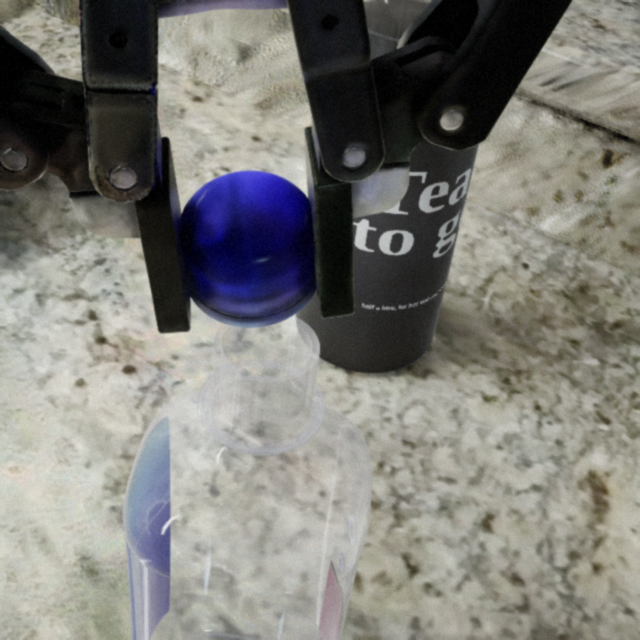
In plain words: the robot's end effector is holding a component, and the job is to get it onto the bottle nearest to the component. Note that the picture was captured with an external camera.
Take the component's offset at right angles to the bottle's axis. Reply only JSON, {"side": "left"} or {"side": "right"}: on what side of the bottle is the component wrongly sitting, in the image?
{"side": "left"}

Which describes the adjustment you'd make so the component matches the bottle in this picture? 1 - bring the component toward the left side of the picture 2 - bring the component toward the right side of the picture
2
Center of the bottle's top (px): [267, 344]

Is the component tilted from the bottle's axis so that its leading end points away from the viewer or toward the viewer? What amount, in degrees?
Away, 15 degrees

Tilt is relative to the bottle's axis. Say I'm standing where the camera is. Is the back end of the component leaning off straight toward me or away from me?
Toward
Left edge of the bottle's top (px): [213, 340]
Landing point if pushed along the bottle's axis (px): [248, 334]
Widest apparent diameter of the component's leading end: 135 px
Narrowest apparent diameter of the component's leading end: 109 px
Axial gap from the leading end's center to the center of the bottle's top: 19.3 mm

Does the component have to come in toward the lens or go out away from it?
in
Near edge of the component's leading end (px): [250, 328]
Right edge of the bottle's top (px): [320, 348]
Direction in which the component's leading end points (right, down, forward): [0.01, 0.55, 0.84]
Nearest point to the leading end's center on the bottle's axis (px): [272, 281]
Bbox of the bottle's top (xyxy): [214, 309, 319, 382]

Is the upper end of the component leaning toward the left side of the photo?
Yes
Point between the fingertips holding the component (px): [256, 296]
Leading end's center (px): [252, 271]
